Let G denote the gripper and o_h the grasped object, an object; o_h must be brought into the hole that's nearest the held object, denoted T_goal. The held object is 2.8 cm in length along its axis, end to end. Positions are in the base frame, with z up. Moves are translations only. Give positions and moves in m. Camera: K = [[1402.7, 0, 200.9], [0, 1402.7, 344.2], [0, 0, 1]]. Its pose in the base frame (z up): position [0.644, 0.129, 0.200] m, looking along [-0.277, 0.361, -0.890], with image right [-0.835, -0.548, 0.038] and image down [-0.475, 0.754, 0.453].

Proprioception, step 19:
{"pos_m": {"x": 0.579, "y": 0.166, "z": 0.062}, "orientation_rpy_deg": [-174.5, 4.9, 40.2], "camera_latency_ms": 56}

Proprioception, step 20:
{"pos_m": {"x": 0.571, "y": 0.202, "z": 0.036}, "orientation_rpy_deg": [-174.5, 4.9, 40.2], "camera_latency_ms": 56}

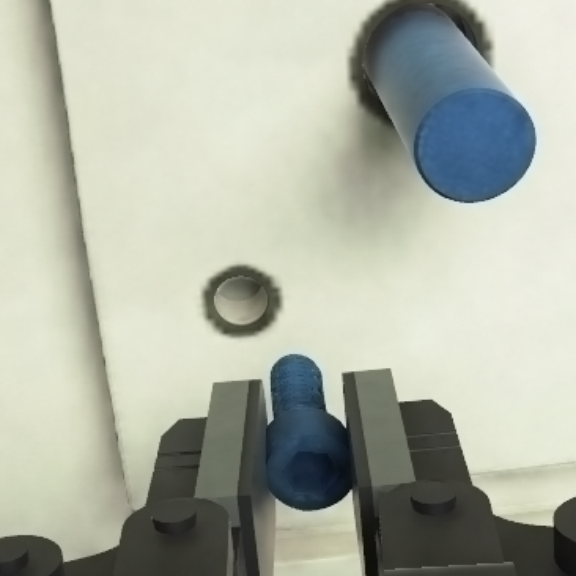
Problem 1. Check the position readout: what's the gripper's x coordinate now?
0.571
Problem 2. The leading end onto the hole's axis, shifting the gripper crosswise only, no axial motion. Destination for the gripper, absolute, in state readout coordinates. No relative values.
{"x": 0.578, "y": 0.204, "z": 0.036}
